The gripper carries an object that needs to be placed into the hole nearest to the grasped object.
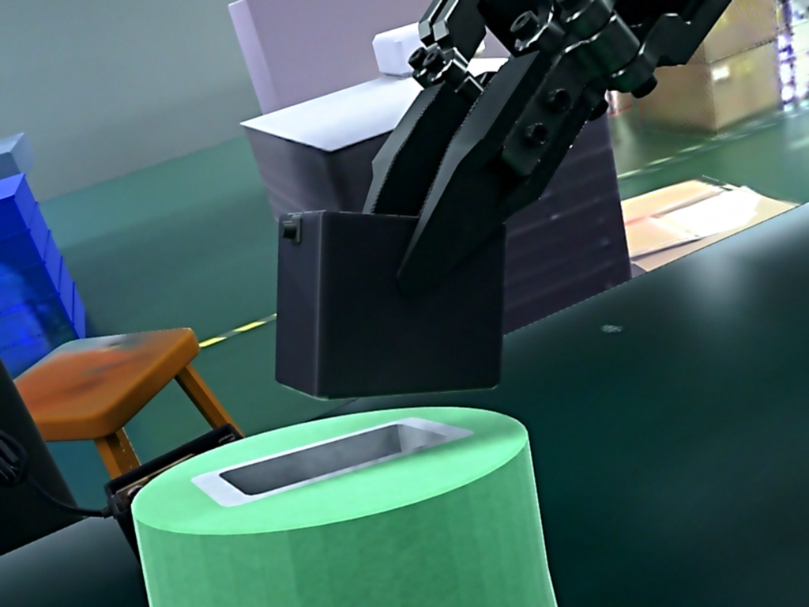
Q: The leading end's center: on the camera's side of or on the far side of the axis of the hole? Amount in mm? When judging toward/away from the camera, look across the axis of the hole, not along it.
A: camera's side, 5.9 mm
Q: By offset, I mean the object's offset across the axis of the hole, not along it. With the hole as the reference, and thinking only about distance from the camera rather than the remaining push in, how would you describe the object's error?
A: Closer to the camera than the target
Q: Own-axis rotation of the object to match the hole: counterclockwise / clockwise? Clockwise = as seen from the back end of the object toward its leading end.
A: clockwise
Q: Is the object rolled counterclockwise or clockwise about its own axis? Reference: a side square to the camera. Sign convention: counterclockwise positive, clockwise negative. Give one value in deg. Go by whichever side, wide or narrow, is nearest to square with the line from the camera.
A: +30
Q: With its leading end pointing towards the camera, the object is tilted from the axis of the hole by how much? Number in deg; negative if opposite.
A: 0
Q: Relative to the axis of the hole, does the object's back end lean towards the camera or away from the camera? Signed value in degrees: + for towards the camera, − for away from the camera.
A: 0
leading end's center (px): (389, 386)
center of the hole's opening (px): (333, 455)
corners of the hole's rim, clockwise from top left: (215, 473), (398, 423), (451, 437), (249, 497)
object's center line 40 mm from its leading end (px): (394, 218)
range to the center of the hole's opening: 19.7 cm
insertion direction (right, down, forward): [0.16, 0.99, 0.07]
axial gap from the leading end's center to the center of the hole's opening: 15.4 mm
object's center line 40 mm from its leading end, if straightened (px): (362, 220)
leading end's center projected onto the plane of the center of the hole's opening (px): (399, 449)
